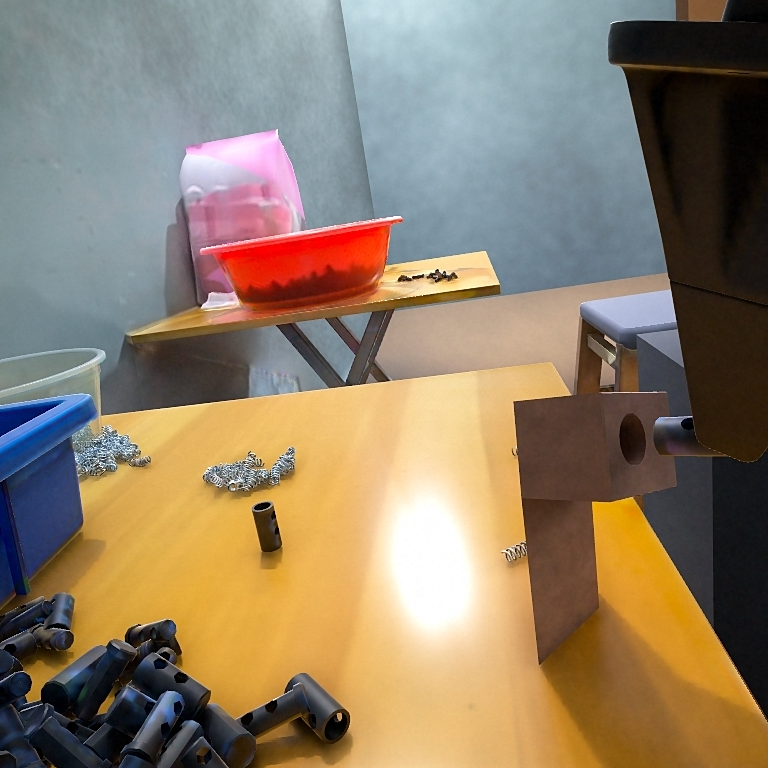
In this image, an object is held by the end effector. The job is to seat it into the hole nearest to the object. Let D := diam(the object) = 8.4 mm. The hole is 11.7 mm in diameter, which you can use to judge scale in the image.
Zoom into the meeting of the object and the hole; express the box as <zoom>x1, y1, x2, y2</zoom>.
<zoom>600, 360, 720, 480</zoom>
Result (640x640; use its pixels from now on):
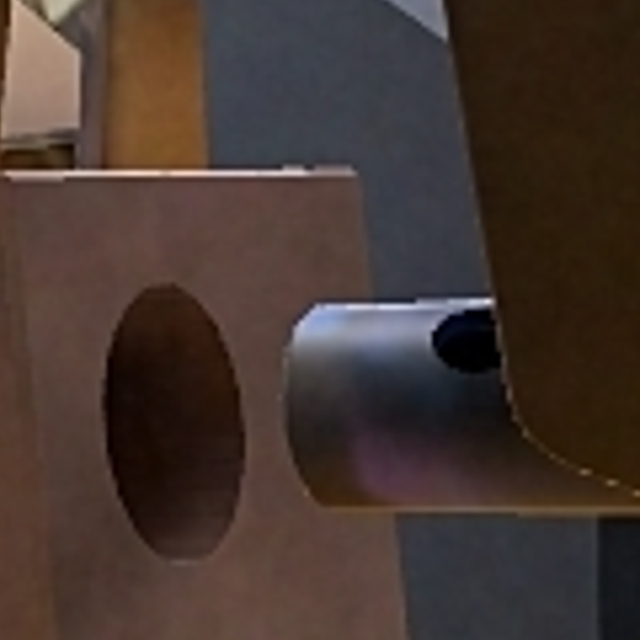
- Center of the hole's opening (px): (175, 423)
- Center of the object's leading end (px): (318, 408)
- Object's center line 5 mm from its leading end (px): (446, 406)
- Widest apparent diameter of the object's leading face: 204 px
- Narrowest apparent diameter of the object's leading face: 78 px
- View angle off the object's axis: 69 deg
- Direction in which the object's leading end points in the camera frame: [-0.70, 0.08, 0.71]
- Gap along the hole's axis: 0.5 cm
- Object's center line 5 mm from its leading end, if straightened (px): (441, 403)
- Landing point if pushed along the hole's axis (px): (204, 413)
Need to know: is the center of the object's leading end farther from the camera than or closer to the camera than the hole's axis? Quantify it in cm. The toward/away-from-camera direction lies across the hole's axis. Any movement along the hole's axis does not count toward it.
Farther, 0.3 cm
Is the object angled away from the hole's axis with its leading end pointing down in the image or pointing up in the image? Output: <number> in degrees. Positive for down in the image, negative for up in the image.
-1
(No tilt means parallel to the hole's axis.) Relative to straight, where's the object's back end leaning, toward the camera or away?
It's leaning away from the camera.
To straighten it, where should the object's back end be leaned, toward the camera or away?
It should be leaned toward the camera.
